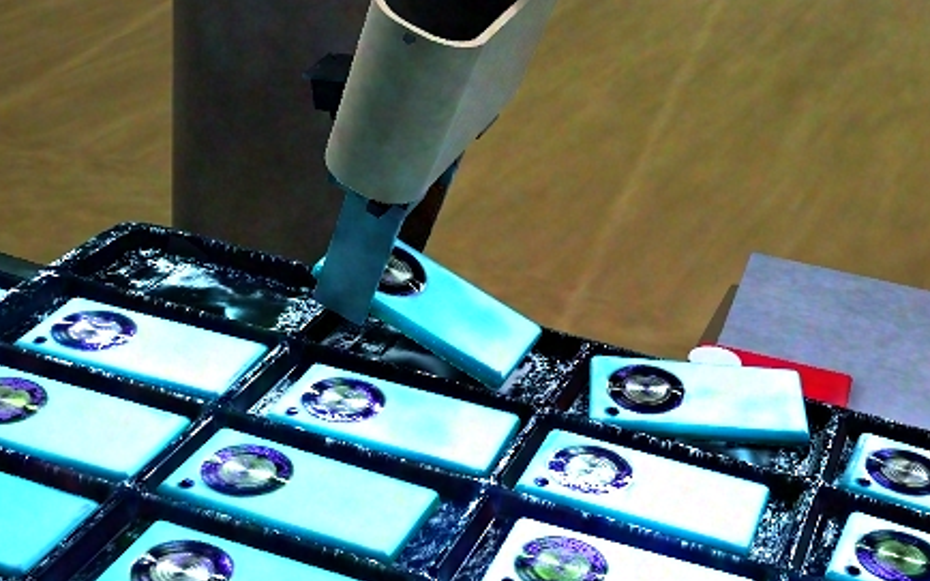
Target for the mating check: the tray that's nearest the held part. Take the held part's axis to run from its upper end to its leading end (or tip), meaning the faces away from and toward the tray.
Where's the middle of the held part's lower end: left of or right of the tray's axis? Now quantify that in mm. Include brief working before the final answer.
Leading end at [427, 307], tray at [445, 339]
Gap along the axis ≈ 20.1 mm
Pushed straight in, it lands at [424, 343]
Its miss has a component of 20.6 px left
Scale that way ≈ 2.03 px/mm
Offset = 20.6 / 2.03 = 10.1 mm
Answer: Left, 10.1 mm

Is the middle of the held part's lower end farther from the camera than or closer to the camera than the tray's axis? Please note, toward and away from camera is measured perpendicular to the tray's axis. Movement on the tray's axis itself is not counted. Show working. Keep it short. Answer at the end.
Leading end at [427, 307], tray at [445, 339]
Gap along the axis ≈ 20.1 mm
Pushed straight in, it lands at [424, 343]
Its miss has a component of 5.3 px closer to the camera
Scale that way ≈ 1.0 px/mm
Offset = 5.3 / 1.0 = 5.3 mm
Answer: Closer

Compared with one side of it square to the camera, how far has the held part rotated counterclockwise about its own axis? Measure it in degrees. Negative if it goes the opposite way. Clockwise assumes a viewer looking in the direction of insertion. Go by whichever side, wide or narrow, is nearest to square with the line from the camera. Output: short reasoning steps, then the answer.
Across its leading end, its midline runs from [336, 250] to [519, 364]
Square to the camera, that would run from [328, 260] to [525, 353]
So it's rolled about 11° clockwise
Answer: -11

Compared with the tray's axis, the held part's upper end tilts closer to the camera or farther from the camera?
Closer

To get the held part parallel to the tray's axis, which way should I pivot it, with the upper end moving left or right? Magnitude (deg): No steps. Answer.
Left, 16°

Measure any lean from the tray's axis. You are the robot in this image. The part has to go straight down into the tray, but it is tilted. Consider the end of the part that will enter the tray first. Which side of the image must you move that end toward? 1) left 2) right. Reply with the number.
2

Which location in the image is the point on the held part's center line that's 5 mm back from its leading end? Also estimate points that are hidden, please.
[431, 300]

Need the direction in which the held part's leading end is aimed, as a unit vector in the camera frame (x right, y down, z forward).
[-0.41, 0.71, 0.57]

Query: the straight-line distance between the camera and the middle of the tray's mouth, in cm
78.5 cm

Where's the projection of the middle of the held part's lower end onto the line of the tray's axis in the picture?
[449, 304]
